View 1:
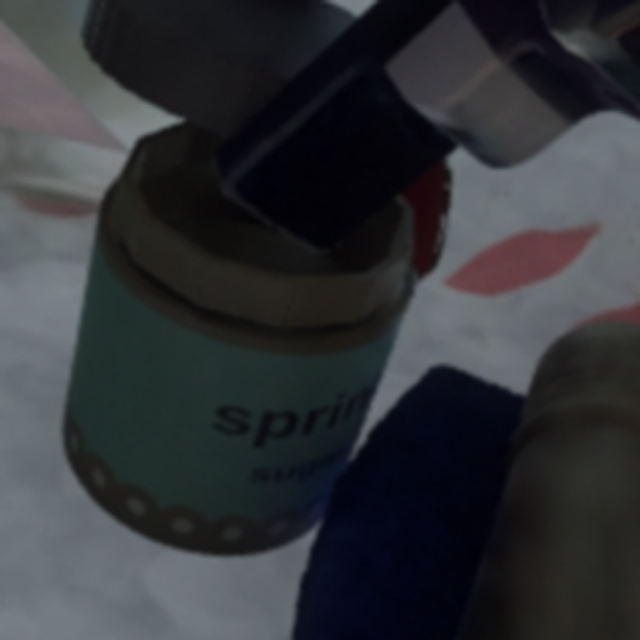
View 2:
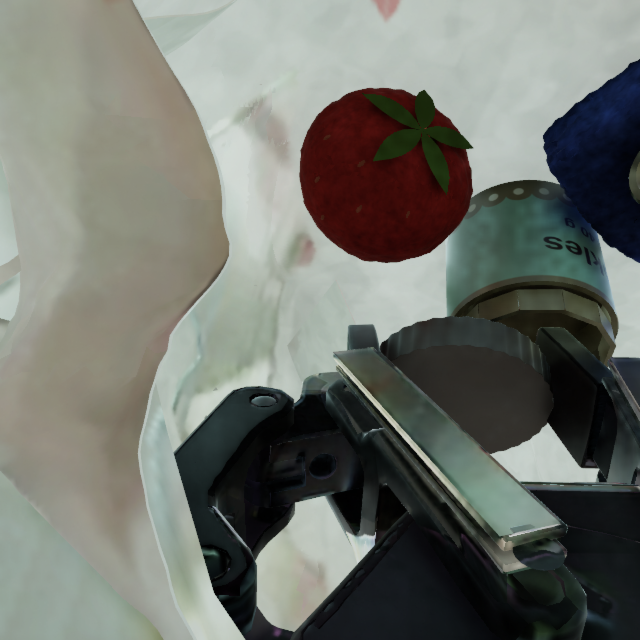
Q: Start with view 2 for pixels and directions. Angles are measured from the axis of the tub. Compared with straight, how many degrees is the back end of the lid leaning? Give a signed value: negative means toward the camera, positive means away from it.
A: -6.5°
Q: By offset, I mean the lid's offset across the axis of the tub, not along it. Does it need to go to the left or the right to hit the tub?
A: right
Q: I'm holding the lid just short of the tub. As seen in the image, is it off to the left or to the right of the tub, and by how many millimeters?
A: To the left, 20.6 mm
